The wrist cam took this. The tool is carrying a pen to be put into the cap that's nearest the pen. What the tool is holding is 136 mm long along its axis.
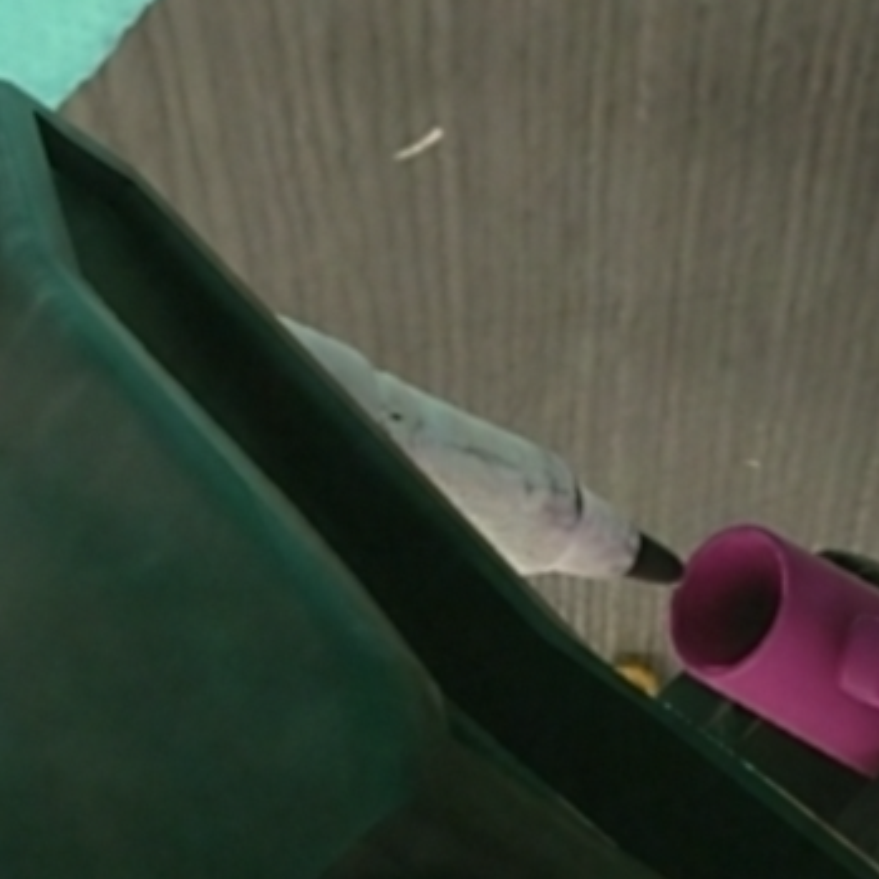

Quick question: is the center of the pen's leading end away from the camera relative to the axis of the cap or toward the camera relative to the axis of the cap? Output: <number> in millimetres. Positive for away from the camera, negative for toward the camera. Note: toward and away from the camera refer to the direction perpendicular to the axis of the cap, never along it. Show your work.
Leading end at (679, 574), cap at (727, 599)
Gap along the axis ≈ 1.5 mm
Pushed straight in, it lands at (694, 582)
Its miss has a component of 37.5 px away from the camera
Scale that way ≈ 10.57 px/mm
Offset = 37.5 / 10.57 = 3.5 mm
Answer: 3.5
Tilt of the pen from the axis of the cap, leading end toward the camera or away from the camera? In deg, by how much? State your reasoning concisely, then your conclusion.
If it were straight, the pen would be seen about 47° from end-on
It's seen about 39° from end-on
Its tail end leans 47 - 39 = 8° toward the camera, so its leading end points away from the camera
Answer: away, 8°
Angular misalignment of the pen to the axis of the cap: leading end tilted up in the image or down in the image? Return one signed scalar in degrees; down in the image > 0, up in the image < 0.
-5
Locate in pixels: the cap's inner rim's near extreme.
(770, 624)
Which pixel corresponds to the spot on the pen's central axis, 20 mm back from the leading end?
(492, 496)
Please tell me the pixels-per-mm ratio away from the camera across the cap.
10.7
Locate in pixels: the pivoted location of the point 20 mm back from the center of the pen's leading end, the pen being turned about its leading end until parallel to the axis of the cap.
(476, 458)
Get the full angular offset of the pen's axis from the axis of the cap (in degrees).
9°
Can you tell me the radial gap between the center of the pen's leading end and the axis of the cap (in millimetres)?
3.6 mm
